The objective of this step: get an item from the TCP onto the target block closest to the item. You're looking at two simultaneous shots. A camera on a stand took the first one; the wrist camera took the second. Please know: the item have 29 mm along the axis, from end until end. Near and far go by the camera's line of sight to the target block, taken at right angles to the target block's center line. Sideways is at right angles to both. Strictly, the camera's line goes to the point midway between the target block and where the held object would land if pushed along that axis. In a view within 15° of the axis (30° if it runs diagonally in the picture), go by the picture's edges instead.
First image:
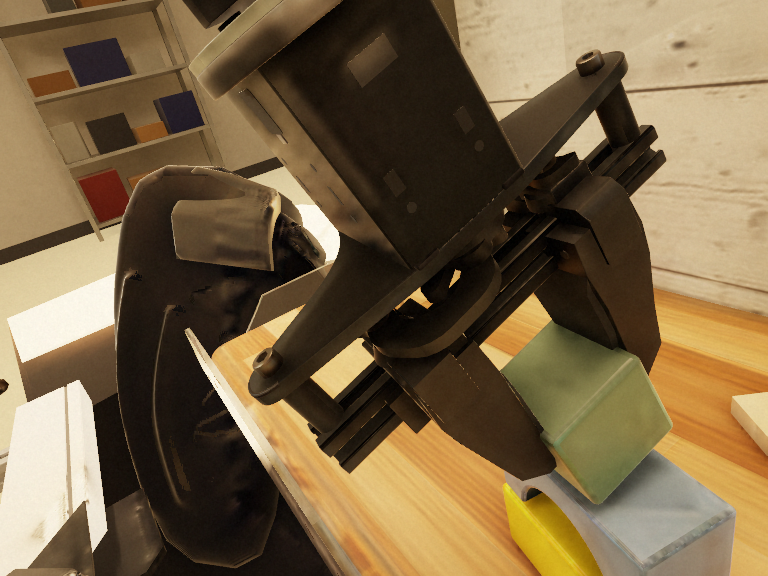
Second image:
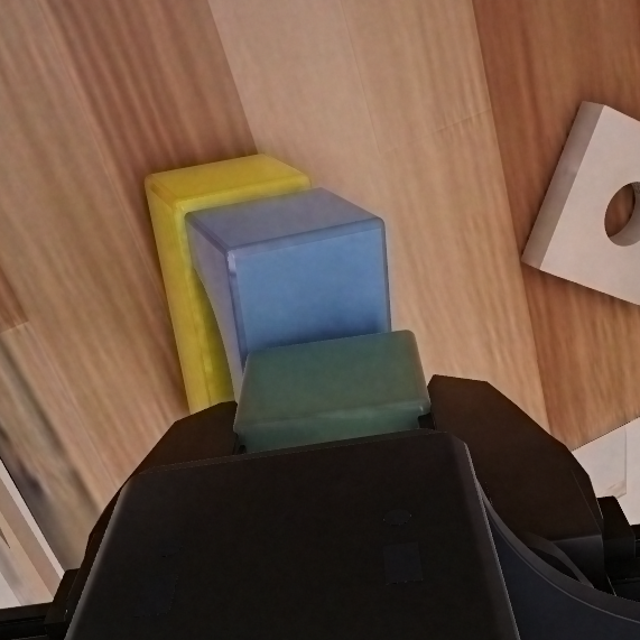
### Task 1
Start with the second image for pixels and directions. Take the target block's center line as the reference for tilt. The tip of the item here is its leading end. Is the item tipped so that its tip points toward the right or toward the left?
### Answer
Its tip points toward the right.

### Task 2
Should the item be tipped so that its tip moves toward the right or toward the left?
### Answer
Its tip should move toward the left.

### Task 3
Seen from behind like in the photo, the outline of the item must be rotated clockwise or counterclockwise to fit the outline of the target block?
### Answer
clockwise

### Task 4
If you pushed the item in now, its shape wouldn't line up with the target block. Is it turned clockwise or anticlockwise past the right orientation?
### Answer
It's turned anticlockwise past it.

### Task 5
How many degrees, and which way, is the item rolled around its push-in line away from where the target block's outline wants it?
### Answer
3° counterclockwise.
